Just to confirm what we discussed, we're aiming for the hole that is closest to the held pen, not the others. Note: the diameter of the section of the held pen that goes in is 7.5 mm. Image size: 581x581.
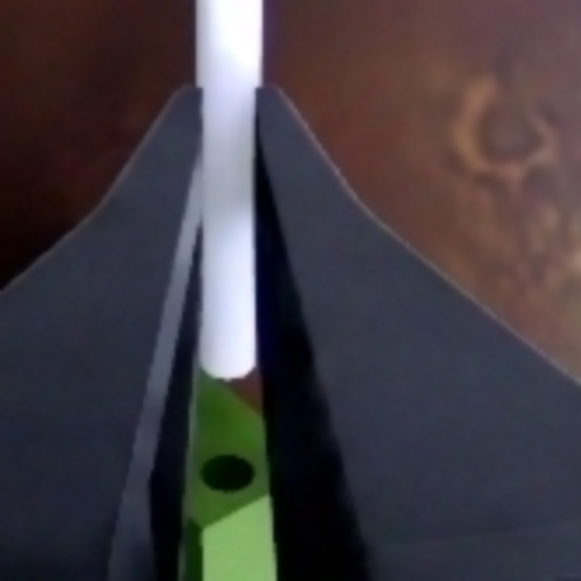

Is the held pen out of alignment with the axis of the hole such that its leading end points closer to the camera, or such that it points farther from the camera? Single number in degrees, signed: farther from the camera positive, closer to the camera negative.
+1
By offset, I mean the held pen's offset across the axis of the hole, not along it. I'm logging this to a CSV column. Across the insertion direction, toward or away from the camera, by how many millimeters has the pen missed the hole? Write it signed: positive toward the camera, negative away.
1.6
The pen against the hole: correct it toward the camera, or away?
away
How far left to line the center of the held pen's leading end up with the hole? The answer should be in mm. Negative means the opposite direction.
-0.1
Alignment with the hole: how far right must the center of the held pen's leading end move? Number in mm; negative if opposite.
+0.1
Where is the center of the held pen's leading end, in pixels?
[227, 361]
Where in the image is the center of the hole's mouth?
[227, 473]
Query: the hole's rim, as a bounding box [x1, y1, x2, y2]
[199, 454, 254, 492]
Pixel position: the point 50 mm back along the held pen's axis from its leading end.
[228, 51]
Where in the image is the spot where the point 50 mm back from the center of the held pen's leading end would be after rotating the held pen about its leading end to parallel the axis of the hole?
[230, 49]
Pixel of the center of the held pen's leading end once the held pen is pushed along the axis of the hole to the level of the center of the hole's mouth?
[226, 480]
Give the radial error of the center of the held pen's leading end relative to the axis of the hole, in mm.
1.6 mm
